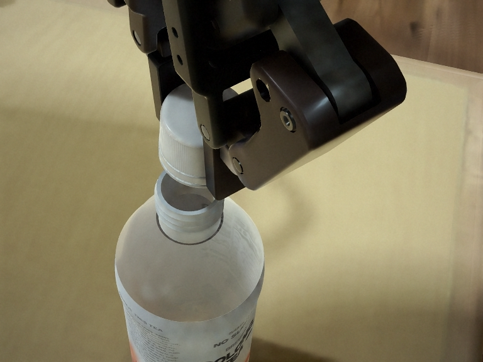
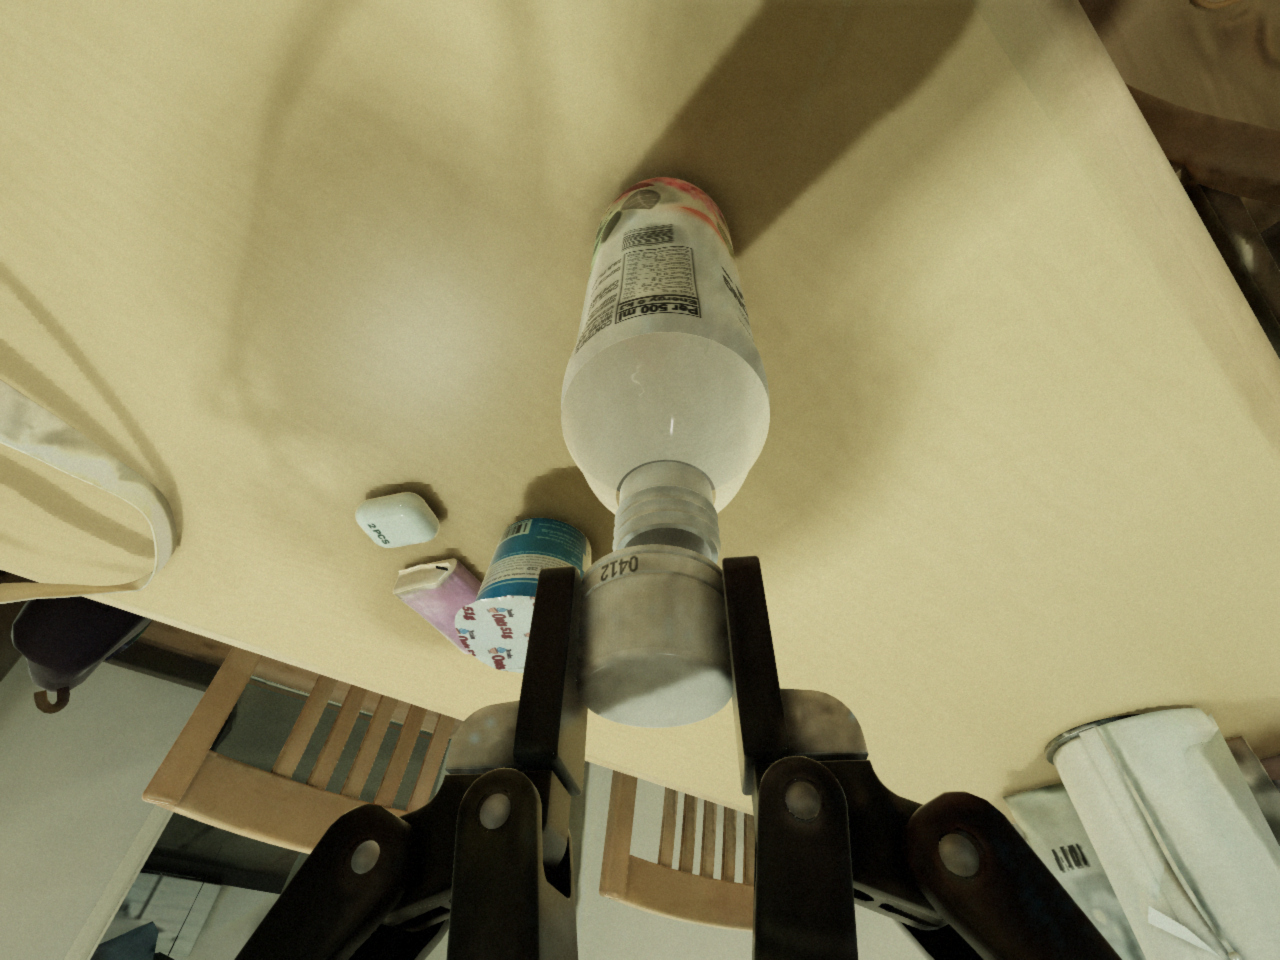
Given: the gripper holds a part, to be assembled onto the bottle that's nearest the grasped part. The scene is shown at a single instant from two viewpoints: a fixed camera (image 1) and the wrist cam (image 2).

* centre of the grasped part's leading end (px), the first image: (203, 151)
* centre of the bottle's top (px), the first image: (189, 186)
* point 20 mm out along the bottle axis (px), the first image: (189, 155)
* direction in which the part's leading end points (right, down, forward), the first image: [-0.06, 0.55, 0.83]
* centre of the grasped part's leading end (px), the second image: (654, 592)
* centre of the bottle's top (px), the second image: (666, 557)
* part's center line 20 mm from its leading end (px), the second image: (654, 679)
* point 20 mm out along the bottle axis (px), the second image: (667, 629)
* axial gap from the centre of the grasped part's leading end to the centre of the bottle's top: 15.2 mm
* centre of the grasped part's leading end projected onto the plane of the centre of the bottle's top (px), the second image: (654, 539)
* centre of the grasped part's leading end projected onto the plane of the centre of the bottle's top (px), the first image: (202, 175)

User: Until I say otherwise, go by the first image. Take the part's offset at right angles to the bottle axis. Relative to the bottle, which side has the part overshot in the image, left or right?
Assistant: Right

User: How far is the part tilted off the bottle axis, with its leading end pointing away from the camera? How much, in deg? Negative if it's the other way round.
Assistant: 0

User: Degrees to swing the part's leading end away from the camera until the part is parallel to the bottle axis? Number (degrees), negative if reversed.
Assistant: 0

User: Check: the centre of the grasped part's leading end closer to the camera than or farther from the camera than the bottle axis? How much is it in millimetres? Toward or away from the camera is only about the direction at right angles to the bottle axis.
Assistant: farther, 5.5 mm

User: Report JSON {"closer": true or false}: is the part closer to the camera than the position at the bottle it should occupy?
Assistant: {"closer": false}

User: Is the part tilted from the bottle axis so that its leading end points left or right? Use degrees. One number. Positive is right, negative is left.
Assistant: 0

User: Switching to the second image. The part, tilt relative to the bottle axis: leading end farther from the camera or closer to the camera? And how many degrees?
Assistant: 0°

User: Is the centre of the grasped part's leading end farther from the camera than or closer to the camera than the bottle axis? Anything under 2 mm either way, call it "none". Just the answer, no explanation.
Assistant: closer
